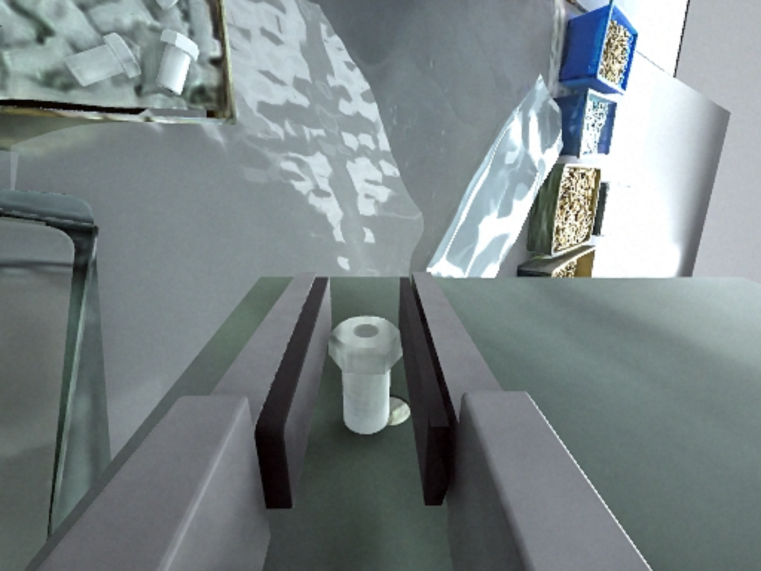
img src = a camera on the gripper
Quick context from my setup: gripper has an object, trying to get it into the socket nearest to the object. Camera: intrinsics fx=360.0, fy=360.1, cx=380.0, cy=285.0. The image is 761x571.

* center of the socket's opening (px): (388, 409)
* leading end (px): (366, 418)
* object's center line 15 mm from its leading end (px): (366, 368)
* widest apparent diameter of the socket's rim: 43 px
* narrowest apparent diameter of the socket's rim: 31 px
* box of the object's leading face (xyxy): [344, 403, 388, 436]
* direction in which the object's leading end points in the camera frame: [-0.01, 0.92, 0.40]
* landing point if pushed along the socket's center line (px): (366, 424)
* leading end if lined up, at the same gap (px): (389, 403)
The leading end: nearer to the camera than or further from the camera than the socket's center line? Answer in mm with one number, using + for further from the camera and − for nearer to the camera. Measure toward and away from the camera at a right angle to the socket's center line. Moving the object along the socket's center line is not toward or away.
-5.3
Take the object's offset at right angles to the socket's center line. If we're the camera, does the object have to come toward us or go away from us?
away from us
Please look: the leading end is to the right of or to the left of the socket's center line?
left
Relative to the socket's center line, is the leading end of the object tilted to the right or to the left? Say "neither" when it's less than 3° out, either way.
neither
